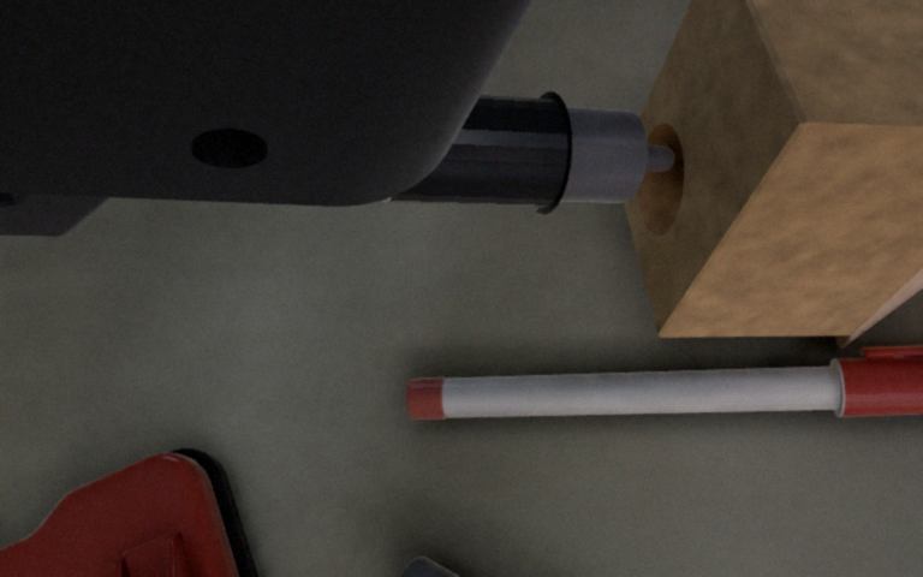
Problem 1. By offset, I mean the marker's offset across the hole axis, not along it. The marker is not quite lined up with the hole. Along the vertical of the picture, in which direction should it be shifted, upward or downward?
Downward
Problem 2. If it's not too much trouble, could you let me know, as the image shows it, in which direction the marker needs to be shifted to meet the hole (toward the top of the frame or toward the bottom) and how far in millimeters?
Toward the bottom of the frame, 3.8 mm
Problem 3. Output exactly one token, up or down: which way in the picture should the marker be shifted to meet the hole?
down
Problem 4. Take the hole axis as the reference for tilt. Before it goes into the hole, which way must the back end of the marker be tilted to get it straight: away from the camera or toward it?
The back end must be tilted 8° away from the camera.
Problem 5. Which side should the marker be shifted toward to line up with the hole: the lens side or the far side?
the far side
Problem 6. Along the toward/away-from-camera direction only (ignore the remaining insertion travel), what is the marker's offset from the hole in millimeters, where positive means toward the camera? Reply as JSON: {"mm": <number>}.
{"mm": 10.8}
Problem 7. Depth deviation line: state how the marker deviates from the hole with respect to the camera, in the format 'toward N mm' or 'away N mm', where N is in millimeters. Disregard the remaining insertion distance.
toward 10.8 mm
